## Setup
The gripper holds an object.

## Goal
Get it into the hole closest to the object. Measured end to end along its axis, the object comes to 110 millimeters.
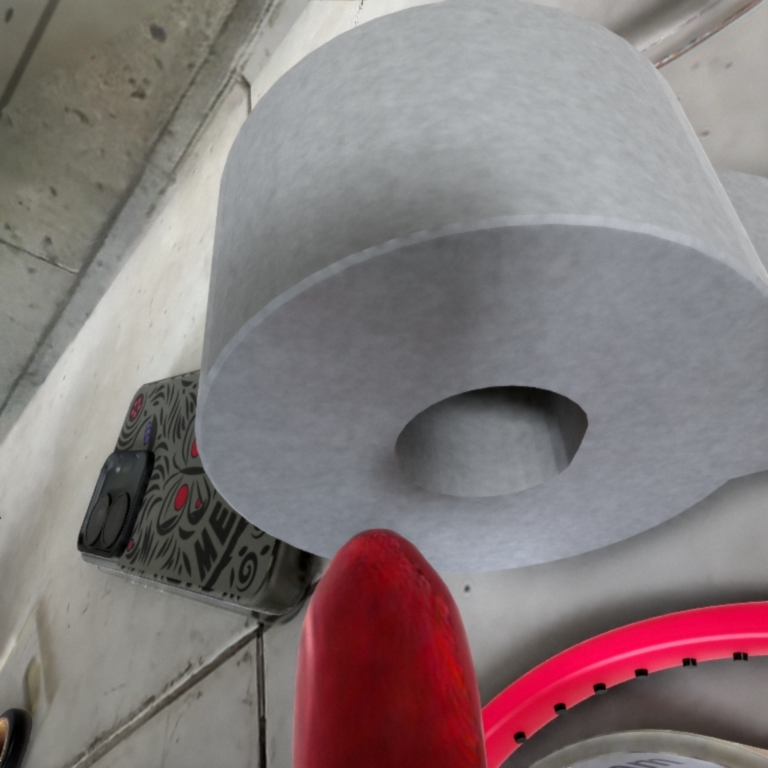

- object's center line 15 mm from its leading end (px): [384, 661]
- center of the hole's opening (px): [492, 446]
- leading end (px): [375, 536]
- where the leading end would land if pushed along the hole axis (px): [370, 452]
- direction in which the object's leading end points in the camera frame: [-0.07, -0.82, 0.57]
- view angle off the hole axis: 57°
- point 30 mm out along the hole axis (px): [532, 673]
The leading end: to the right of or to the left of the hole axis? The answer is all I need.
left
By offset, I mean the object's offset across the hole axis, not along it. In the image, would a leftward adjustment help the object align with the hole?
No
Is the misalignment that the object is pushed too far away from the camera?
No
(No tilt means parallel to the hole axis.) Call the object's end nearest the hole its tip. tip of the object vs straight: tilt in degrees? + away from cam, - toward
-4°
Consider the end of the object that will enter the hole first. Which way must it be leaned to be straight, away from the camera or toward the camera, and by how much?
Away from the camera, 4°
